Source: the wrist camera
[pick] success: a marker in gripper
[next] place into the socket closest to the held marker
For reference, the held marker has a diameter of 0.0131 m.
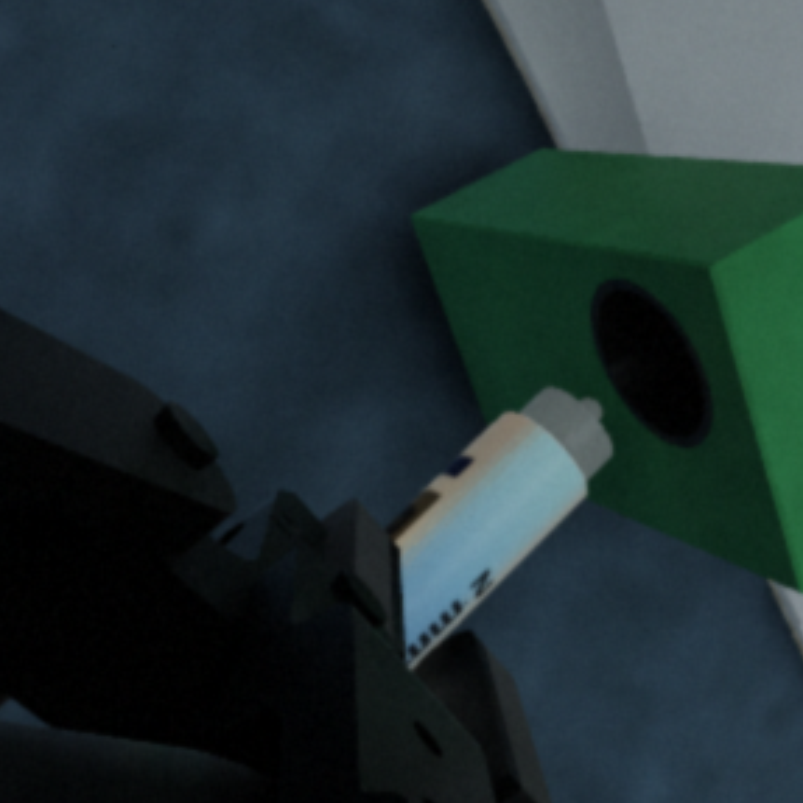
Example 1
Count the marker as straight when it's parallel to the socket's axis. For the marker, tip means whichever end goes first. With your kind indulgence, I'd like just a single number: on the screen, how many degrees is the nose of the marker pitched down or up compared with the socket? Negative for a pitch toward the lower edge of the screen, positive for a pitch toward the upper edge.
+13°
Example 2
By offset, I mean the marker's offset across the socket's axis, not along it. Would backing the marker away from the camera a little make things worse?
Yes
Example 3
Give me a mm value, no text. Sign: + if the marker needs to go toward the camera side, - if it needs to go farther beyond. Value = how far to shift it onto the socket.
7.6
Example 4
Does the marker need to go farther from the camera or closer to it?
Closer to the camera, by 7.6 mm.
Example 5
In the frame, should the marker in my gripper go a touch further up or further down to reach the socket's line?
up
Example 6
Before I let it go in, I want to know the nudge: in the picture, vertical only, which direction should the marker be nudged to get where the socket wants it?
Up
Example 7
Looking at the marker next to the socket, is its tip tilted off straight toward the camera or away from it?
Its tip is tilted off toward the camera.
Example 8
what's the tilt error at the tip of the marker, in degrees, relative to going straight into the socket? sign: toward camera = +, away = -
+2°
